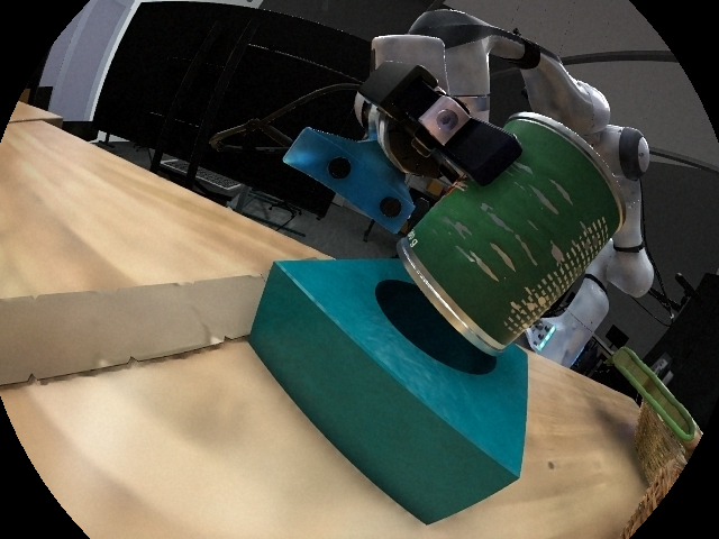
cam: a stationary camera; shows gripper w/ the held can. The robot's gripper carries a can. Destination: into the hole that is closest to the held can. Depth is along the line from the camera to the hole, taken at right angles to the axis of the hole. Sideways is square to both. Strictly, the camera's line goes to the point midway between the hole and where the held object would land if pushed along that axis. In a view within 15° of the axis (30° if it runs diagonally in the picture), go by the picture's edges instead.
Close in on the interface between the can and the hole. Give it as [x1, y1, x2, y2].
[240, 0, 670, 430]
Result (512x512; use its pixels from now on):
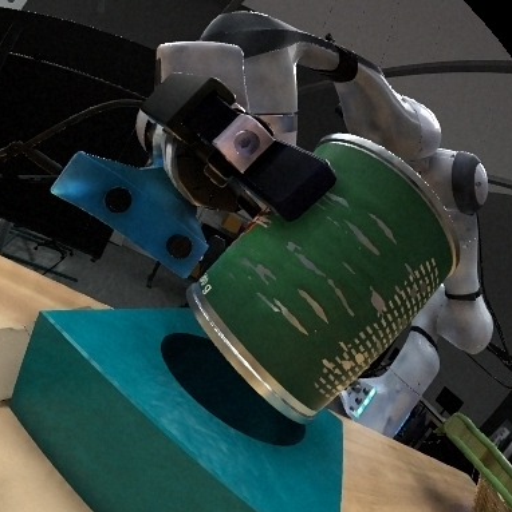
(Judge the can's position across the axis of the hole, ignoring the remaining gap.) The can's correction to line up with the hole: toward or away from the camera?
Away
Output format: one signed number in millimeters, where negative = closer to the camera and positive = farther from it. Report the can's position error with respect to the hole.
-2.9
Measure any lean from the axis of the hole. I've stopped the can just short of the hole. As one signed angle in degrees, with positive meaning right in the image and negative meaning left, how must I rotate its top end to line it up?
-12.8°
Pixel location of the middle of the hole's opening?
[237, 382]
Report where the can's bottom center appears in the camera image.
[252, 352]
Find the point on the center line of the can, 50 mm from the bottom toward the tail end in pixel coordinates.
[346, 254]
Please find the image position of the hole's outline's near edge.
[214, 415]
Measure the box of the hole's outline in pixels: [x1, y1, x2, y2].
[160, 333, 305, 445]
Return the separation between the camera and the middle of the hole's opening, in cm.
12.5 cm
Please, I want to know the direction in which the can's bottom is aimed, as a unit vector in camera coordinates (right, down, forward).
[-0.62, 0.70, 0.37]
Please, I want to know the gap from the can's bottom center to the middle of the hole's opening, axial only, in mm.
14.2 mm
